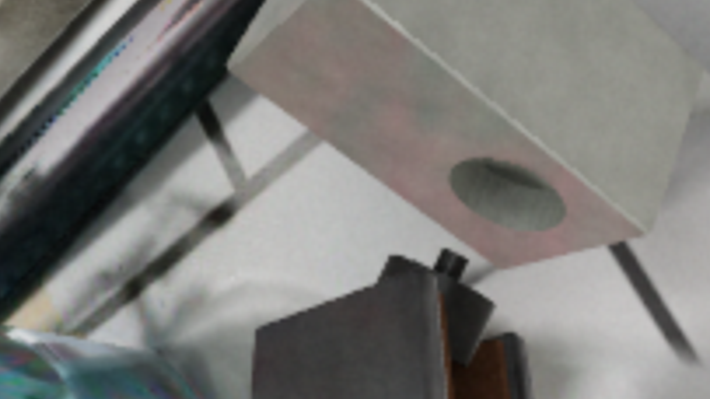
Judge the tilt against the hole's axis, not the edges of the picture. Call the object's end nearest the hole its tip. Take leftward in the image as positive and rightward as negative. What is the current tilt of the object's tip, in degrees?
-3°
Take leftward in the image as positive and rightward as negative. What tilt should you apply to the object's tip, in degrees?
3°
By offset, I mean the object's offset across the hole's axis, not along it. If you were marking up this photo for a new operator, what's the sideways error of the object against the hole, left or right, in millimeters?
Left, 3.4 mm
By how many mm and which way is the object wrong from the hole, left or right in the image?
3.4 mm left
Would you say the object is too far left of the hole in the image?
Yes
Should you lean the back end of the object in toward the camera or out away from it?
toward
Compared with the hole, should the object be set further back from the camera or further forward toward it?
Further back
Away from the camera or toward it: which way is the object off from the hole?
toward
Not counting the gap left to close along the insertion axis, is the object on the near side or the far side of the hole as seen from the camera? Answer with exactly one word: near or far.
near
